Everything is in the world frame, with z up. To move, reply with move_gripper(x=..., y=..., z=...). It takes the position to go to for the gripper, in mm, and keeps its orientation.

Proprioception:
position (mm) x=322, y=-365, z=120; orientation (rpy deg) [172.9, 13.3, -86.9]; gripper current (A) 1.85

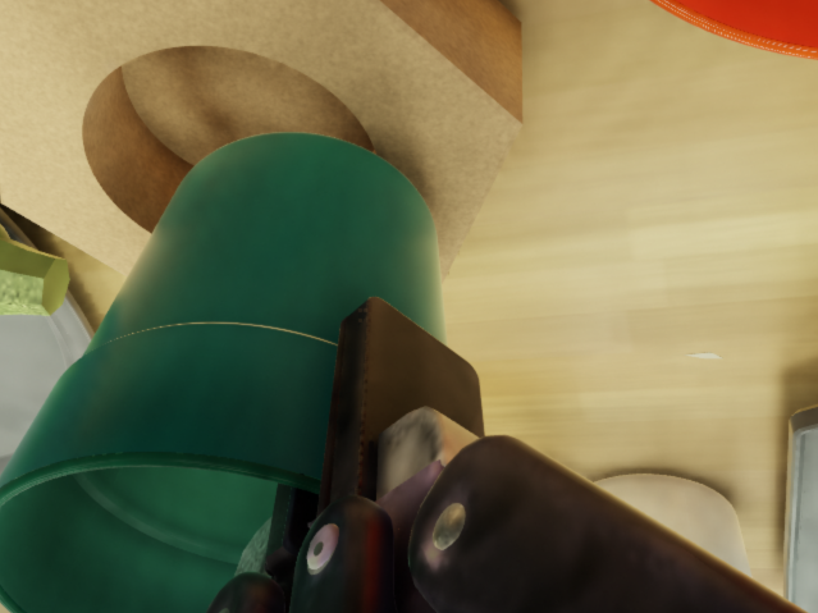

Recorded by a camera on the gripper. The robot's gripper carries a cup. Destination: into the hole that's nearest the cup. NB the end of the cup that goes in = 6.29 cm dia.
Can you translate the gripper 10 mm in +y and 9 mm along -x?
move_gripper(x=313, y=-355, z=120)

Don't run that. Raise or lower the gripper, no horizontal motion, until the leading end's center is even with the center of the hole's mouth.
move_gripper(x=322, y=-365, z=115)
